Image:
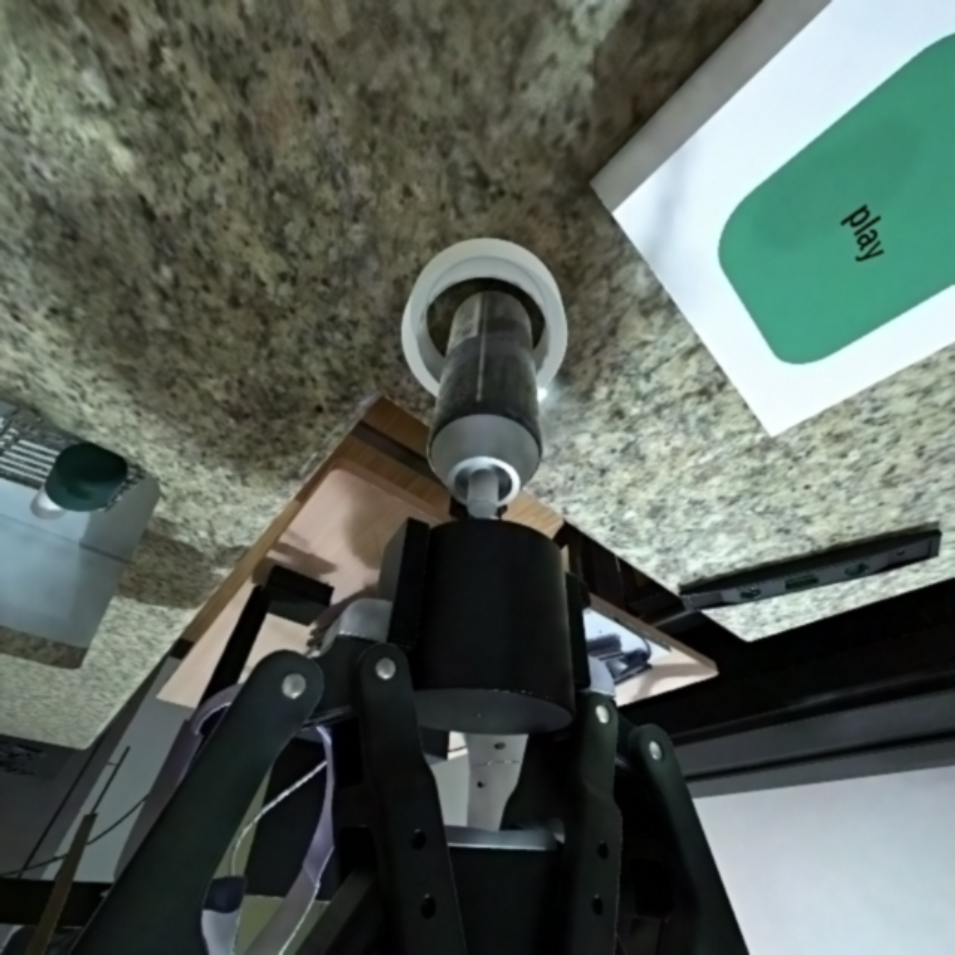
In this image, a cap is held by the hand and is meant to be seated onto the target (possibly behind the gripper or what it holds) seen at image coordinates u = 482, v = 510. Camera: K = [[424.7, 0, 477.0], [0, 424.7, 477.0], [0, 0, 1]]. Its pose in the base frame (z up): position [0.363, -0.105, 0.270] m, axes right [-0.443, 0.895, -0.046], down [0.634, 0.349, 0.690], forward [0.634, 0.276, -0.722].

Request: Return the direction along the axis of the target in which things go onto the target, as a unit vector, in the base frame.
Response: [0.00, 0.00, -1.00]

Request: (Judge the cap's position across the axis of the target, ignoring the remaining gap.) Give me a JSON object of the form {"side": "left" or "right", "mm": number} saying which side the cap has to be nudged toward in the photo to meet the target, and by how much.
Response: {"side": "left", "mm": 2.4}

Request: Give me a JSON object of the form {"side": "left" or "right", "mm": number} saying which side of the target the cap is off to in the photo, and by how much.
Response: {"side": "right", "mm": 2.4}

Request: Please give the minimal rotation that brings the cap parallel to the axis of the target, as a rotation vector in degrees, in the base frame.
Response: [1, -5, 0]

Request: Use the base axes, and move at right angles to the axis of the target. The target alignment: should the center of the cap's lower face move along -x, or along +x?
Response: +x

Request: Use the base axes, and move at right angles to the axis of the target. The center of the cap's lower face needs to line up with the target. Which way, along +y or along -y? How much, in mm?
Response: 1.0 mm -y

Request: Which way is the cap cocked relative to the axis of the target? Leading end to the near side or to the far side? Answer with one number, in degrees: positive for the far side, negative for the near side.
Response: -5

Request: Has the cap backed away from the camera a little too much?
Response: No

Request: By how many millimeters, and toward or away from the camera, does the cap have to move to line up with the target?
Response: 2.6 mm away from the camera.

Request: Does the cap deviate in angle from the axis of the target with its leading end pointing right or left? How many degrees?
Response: 1° right

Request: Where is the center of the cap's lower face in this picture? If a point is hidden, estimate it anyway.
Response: (486, 562)

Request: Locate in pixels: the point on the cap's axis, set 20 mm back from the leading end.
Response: (483, 619)

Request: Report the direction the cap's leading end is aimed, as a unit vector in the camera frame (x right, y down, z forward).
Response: [0.06, -0.75, 0.66]

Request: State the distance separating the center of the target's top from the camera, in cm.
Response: 16.5 cm

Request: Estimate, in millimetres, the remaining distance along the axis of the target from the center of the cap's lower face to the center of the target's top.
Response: 25.9 mm

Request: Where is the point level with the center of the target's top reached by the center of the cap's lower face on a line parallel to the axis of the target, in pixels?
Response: (488, 505)

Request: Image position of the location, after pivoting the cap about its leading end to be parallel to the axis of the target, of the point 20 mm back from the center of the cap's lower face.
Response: (484, 616)
